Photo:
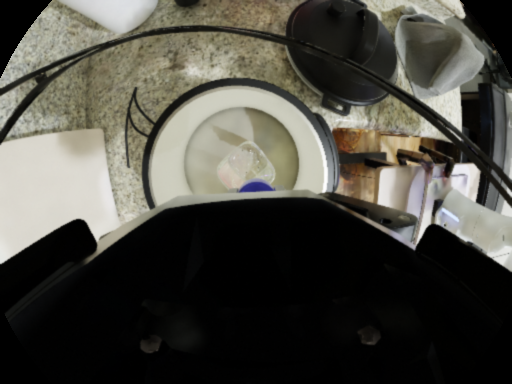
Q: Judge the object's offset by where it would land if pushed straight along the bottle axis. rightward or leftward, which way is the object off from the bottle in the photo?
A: rightward
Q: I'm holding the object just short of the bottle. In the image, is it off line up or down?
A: down
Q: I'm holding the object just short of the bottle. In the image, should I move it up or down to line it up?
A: up
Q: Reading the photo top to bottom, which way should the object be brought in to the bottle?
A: Toward the top
